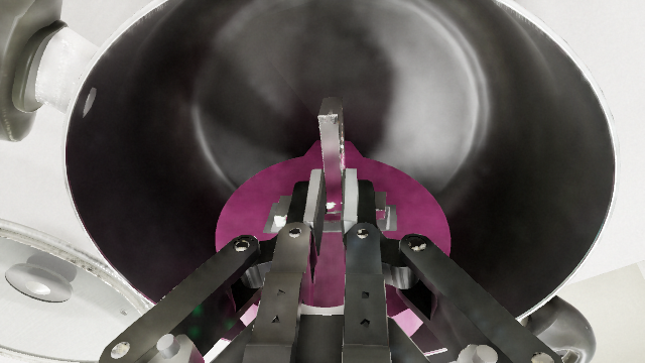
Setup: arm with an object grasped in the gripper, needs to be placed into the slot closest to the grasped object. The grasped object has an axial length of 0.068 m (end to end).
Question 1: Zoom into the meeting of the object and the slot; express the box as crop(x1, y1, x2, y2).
crop(190, 20, 450, 280)
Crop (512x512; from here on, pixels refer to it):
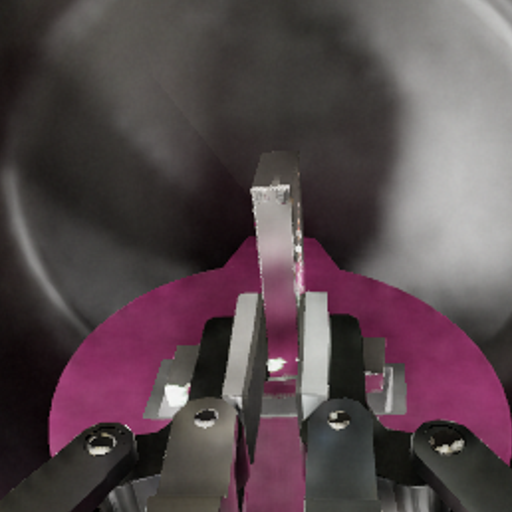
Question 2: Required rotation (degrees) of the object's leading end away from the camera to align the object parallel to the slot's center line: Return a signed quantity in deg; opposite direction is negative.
-6
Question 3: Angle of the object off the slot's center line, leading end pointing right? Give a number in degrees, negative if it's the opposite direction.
5
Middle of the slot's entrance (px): (279, 390)
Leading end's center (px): (279, 381)
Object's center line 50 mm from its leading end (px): (262, 236)
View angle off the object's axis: 39°
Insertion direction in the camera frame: [0.00, 0.77, 0.63]
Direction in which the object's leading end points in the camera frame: [0.09, 0.70, 0.71]
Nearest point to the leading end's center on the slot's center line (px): (279, 381)
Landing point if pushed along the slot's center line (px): (278, 390)
